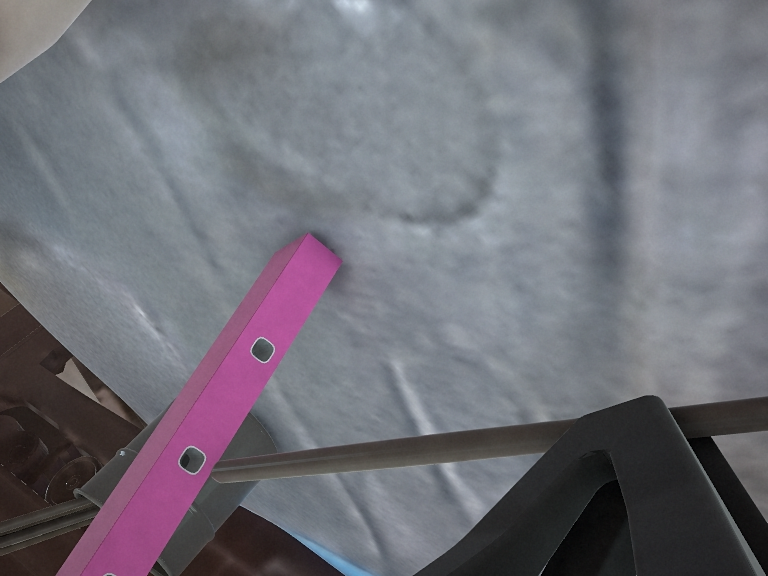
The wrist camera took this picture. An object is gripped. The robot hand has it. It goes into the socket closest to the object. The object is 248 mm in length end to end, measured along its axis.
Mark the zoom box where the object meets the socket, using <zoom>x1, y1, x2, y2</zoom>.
<zoom>130, 390, 280, 540</zoom>
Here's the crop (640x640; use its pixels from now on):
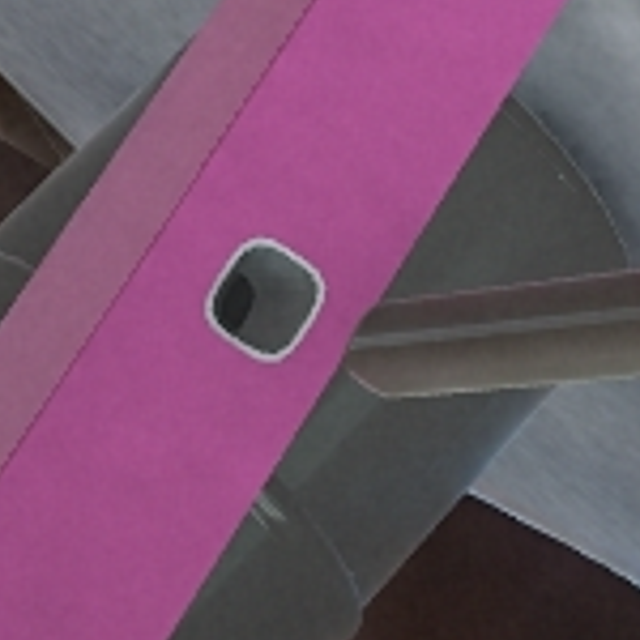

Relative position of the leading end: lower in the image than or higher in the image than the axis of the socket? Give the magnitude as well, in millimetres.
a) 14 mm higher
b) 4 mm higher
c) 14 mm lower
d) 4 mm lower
d

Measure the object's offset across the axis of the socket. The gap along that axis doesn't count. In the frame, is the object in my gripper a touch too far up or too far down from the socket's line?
down

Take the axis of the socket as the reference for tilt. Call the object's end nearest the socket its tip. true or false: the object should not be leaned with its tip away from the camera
false

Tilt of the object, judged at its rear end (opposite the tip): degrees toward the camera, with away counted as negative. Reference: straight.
-8°

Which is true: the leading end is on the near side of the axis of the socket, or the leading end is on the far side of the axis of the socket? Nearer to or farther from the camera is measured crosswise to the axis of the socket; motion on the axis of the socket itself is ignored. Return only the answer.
near side

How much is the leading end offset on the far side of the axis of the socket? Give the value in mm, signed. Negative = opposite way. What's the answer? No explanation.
-2

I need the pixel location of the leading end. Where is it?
(380, 350)

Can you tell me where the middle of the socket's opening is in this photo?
(265, 299)

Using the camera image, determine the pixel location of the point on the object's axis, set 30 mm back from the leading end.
(607, 326)

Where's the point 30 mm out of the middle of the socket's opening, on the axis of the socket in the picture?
(396, 290)

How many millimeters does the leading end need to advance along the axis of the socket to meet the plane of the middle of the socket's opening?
34 mm

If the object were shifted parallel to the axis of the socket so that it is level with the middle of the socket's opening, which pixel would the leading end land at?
(235, 354)
